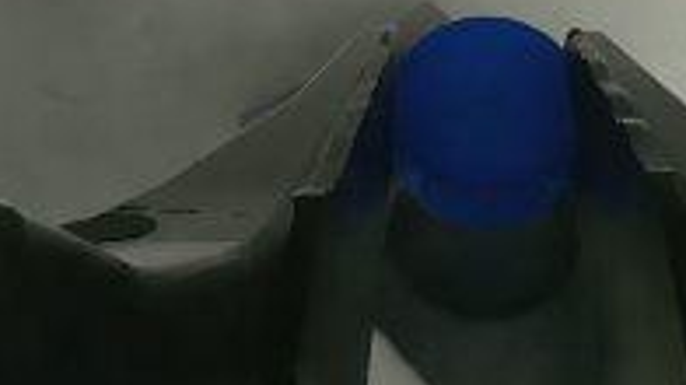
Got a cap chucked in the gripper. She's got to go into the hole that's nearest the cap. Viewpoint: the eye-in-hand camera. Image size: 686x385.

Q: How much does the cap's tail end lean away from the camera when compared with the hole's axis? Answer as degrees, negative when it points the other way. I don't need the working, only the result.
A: -1
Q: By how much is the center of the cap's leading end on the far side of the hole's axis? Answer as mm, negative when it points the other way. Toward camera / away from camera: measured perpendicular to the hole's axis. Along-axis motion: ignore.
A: 6.8
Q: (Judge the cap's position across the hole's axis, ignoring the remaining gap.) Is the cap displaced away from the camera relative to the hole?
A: Yes
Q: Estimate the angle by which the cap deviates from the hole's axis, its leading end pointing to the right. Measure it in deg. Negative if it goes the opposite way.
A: 0
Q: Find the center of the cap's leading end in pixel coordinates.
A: (485, 134)
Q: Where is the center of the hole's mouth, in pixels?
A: (484, 213)
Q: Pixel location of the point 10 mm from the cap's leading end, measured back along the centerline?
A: (486, 99)
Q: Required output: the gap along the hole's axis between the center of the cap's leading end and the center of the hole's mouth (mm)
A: 12.3
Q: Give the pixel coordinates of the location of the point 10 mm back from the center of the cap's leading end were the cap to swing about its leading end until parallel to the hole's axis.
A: (486, 98)
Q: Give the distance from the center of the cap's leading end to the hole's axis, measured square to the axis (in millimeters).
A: 6.8
